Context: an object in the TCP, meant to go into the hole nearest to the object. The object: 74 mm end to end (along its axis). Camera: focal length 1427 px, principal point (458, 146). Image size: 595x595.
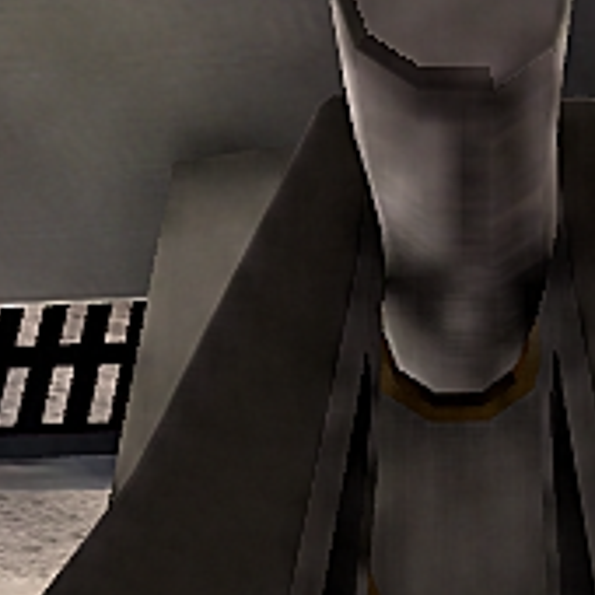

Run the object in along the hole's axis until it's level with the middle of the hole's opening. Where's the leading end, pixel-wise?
(453, 348)

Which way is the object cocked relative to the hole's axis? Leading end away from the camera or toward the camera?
Away

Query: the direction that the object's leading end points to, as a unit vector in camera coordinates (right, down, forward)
[-0.01, 0.28, 0.96]

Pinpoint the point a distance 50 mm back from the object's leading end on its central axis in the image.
(465, 172)

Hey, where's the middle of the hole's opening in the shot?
(455, 342)

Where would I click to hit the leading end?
(454, 329)

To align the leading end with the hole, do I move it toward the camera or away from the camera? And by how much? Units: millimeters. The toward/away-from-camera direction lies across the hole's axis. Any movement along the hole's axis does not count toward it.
Away, 0.5 mm

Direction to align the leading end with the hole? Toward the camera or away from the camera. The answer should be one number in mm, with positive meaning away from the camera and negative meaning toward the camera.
+0.5
